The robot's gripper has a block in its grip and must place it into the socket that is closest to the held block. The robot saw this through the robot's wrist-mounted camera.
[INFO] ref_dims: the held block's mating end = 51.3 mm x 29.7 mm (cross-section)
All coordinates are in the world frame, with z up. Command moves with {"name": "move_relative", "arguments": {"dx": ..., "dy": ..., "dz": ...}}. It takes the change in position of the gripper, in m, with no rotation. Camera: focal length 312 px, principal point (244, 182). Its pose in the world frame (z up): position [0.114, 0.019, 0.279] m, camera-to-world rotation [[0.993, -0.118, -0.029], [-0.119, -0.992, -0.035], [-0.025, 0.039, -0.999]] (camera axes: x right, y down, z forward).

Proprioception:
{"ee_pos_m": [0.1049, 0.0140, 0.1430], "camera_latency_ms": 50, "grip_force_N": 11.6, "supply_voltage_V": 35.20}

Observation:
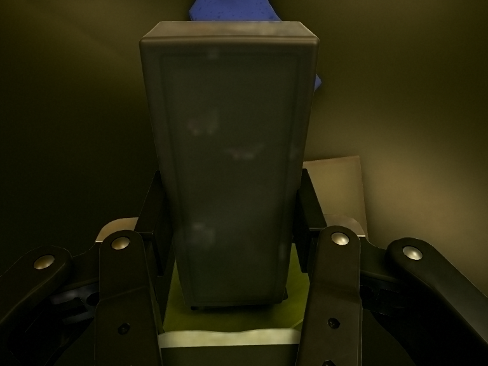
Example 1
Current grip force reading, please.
11.6 N
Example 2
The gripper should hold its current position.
{"name": "move_relative", "arguments": {"dx": 0.0000, "dy": 0.0000, "dz": 0.0000}}
